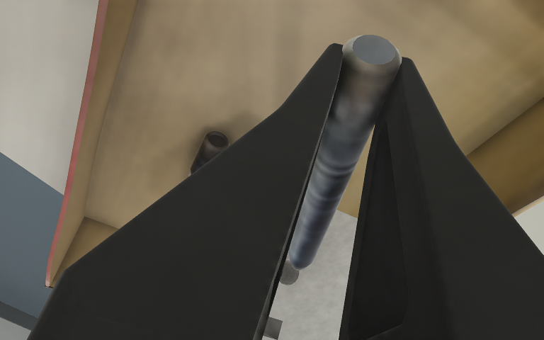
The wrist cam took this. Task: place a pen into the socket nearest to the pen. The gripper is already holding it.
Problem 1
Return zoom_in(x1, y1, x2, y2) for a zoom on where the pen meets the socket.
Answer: zoom_in(230, 200, 360, 330)
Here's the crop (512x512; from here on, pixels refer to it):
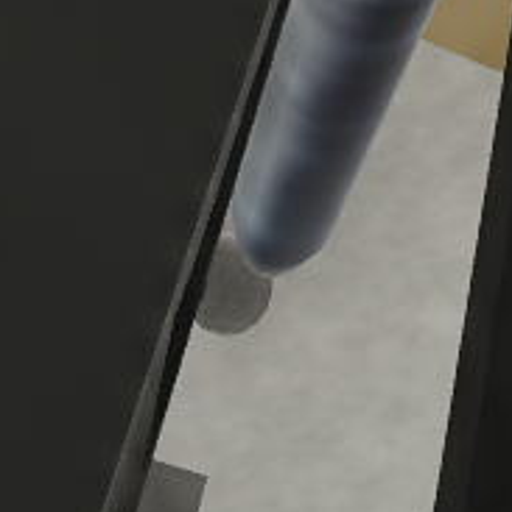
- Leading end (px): (267, 255)
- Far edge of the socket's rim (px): (273, 287)
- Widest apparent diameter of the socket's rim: 103 px
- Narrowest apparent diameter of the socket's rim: 91 px
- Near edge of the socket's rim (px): (180, 279)
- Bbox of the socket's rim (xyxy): [181, 232, 272, 335]
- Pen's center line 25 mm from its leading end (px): (290, 192)
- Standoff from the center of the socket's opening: 8.6 mm
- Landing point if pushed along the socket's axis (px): (241, 253)
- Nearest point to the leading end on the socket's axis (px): (253, 286)

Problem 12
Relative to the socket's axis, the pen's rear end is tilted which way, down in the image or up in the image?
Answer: Up

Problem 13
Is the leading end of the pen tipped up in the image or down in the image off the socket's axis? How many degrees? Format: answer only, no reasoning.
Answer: 17° down

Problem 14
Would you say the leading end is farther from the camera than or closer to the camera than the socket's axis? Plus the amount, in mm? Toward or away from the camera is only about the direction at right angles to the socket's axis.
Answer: 1.8 mm farther

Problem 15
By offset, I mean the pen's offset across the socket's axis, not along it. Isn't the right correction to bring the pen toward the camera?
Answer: Yes

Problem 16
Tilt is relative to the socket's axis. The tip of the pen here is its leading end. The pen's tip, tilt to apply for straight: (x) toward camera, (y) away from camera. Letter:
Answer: x

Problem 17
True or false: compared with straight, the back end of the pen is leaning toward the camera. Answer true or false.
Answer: true
